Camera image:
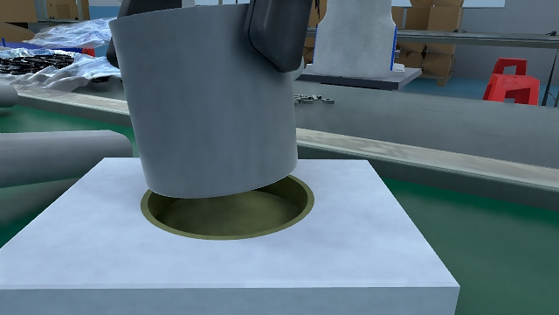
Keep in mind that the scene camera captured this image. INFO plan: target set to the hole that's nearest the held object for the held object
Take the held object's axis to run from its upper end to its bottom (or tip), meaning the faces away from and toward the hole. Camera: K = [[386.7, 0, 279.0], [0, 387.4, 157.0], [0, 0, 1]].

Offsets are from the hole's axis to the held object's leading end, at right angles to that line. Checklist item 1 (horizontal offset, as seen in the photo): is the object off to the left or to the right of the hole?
Left

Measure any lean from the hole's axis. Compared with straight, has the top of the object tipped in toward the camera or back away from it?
It has tipped 5 degrees back away from the camera.

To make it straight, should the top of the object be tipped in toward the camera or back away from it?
It should be tipped 5 degrees in toward the camera.

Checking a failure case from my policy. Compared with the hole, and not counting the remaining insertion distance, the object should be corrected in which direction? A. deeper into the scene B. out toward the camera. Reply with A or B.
B

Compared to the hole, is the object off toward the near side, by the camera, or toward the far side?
Toward the far side, 4 mm.

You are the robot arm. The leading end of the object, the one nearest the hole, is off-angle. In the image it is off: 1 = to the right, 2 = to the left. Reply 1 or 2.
1

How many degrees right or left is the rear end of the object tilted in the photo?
7° left.

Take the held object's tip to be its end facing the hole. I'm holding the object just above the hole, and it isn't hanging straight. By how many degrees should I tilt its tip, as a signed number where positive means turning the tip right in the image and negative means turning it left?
-7°
